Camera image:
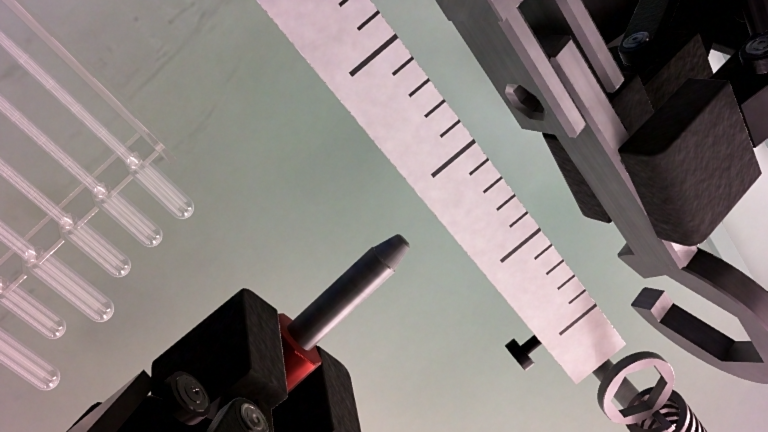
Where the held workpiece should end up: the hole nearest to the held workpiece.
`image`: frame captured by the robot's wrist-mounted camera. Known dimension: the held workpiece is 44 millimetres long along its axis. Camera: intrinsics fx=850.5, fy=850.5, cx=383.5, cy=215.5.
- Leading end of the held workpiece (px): (404, 239)
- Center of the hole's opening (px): (525, 102)
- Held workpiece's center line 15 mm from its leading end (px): (331, 307)
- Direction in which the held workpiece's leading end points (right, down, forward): [0.73, -0.68, -0.13]
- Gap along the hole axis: 24.8 mm
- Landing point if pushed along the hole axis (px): (508, 121)
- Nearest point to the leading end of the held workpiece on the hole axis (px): (415, 228)
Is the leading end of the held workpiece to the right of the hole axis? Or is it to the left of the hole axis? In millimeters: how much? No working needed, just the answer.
0.1 mm left
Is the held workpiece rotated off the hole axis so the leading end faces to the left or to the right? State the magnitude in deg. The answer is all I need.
6° right
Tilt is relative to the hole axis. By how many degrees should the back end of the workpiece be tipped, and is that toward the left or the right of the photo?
6°, toward the right.
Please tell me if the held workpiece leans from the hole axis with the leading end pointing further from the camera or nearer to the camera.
Nearer
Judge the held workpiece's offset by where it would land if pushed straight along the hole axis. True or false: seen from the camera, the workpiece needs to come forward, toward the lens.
True
